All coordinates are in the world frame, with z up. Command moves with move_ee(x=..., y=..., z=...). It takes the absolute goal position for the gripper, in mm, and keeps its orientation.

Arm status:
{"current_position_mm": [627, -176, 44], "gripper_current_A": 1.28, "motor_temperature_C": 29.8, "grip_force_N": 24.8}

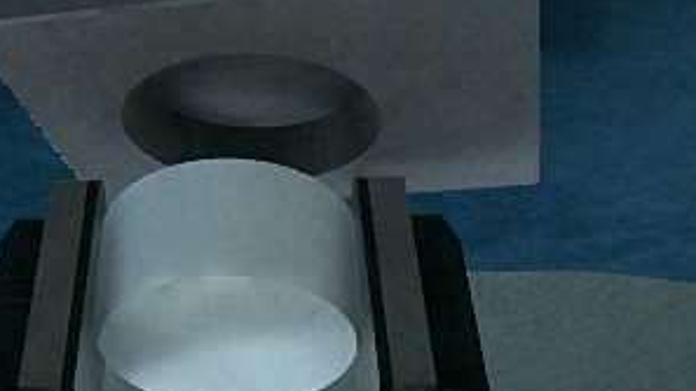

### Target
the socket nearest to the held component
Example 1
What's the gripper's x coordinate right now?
627
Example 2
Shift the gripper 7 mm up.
move_ee(x=627, y=-176, z=51)
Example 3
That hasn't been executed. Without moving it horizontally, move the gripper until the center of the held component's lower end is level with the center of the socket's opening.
move_ee(x=627, y=-176, z=25)
